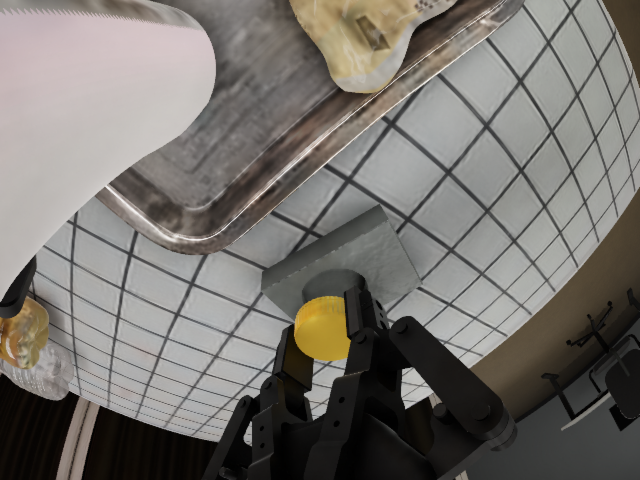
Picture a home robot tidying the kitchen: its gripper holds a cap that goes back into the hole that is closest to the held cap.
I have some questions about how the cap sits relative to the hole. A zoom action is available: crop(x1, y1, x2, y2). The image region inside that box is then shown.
crop(240, 210, 400, 370)
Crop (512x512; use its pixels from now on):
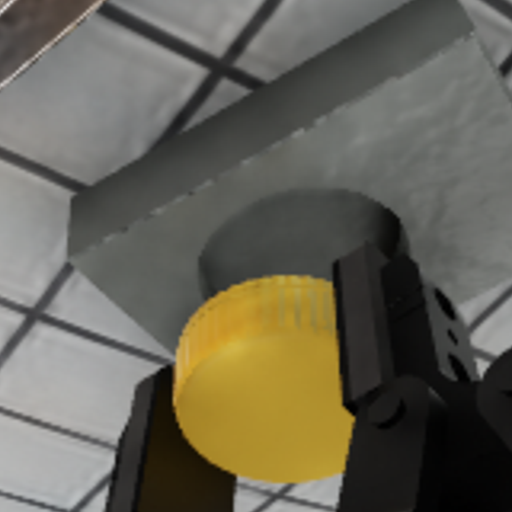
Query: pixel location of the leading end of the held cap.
(287, 361)
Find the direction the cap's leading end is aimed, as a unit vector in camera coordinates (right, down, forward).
[0.02, -0.44, 0.90]
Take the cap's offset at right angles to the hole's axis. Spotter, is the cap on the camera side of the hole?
No
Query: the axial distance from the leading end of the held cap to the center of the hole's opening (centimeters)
1.9
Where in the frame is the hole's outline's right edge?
(410, 250)
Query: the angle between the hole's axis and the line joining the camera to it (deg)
45.7
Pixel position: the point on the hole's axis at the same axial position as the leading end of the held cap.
(320, 345)
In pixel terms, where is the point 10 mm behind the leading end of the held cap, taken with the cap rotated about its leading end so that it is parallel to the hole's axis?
(294, 405)
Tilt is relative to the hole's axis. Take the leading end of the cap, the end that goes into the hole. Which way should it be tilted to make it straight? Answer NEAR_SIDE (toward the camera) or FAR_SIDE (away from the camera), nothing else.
NEAR_SIDE
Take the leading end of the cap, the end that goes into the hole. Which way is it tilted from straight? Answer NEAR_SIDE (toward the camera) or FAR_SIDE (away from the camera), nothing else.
FAR_SIDE
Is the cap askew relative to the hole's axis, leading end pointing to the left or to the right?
Right
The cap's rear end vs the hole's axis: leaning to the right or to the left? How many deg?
5.5° left
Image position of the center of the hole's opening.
(305, 270)
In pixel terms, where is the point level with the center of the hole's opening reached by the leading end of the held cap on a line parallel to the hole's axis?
(275, 286)
